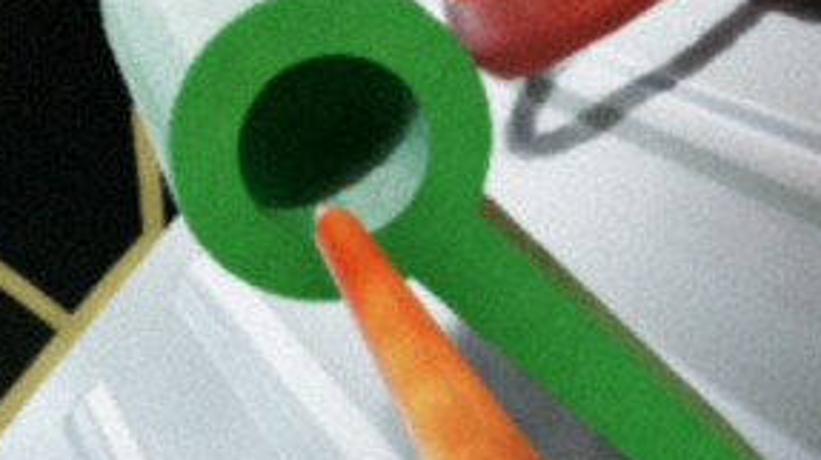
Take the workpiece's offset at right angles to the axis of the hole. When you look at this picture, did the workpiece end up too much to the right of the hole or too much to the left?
left
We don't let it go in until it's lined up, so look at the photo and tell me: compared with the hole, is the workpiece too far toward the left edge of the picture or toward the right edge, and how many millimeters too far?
Toward the left edge, 1.4 mm
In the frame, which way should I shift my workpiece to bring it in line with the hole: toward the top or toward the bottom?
top
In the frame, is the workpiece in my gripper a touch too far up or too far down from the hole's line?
down
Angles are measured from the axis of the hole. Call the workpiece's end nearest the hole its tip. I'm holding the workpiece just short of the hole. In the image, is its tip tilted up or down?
Up
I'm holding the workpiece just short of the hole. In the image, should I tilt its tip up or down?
Down
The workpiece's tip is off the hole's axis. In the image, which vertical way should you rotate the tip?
Down
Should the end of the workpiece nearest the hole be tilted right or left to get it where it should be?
right
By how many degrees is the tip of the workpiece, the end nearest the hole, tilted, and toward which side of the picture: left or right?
11° to the left
